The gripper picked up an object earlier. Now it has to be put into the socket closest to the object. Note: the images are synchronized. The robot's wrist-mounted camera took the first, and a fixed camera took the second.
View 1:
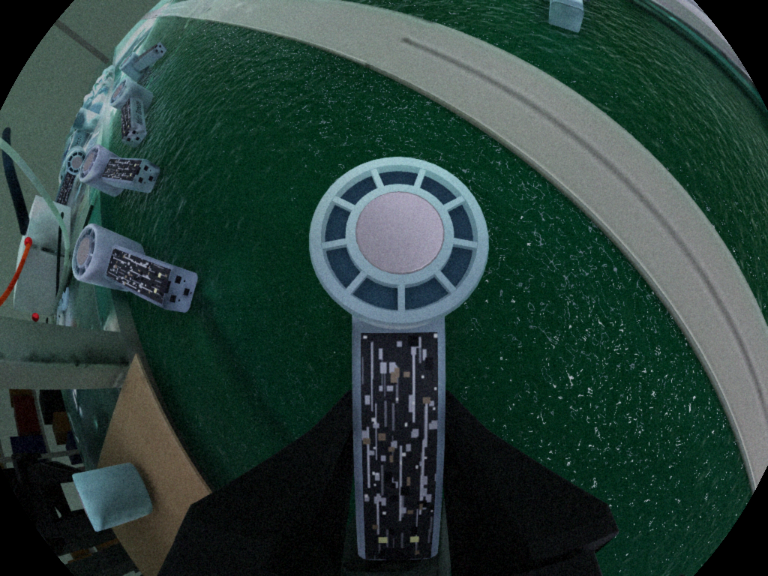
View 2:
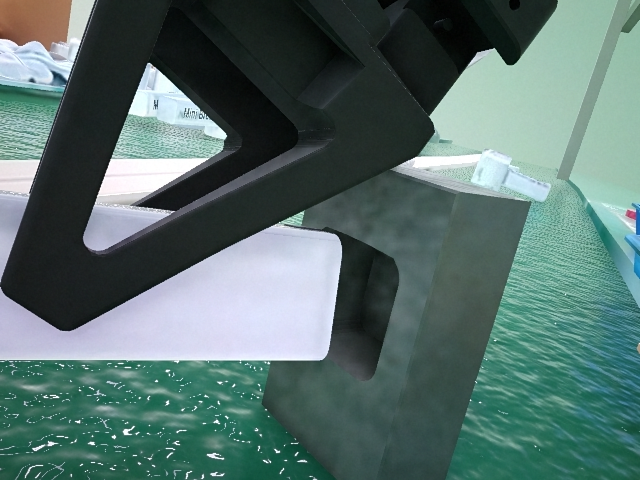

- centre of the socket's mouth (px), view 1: (386, 549)
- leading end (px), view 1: (397, 538)
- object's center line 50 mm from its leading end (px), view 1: (398, 436)
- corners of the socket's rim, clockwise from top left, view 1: (360, 531), (426, 526), (419, 570), (338, 570)
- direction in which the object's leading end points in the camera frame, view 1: [0.01, 0.98, -0.18]
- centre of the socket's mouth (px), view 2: (342, 300)
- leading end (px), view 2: (307, 288)
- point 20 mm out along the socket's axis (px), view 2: (279, 303)
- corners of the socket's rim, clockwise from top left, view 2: (318, 220), (404, 261), (370, 389), (292, 331)
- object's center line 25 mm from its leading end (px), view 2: (212, 281)
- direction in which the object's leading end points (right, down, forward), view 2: [0.88, 0.10, 0.46]
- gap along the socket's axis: 6.9 mm
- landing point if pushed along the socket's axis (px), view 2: (327, 287)
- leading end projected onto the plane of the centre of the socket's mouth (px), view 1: (400, 549)

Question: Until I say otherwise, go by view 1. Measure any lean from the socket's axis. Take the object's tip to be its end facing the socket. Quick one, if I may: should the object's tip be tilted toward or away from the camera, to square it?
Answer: Toward

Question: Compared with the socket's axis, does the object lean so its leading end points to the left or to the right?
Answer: left

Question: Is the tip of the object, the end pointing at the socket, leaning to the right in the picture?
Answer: No

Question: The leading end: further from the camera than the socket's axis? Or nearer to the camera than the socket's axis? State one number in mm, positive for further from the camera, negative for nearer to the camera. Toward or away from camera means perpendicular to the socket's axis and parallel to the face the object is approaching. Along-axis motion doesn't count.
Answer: -3.1

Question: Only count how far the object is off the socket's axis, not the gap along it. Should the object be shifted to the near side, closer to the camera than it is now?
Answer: No

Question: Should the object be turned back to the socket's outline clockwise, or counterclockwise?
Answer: clockwise
